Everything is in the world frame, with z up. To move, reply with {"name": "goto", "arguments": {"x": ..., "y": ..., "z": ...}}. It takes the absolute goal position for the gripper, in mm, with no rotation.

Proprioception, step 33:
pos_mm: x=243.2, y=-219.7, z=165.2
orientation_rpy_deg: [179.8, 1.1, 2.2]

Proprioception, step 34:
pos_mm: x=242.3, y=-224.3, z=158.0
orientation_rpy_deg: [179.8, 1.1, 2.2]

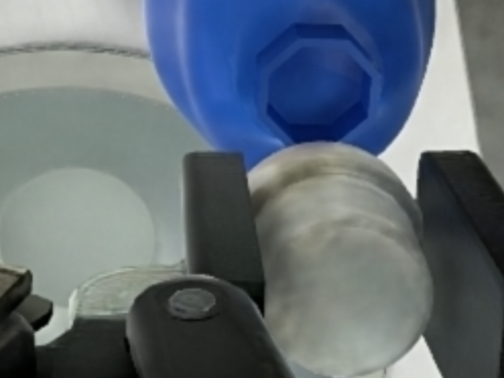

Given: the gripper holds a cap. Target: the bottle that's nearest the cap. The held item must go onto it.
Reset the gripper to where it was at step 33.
{"name": "goto", "arguments": {"x": 243.2, "y": -219.7, "z": 165.2}}
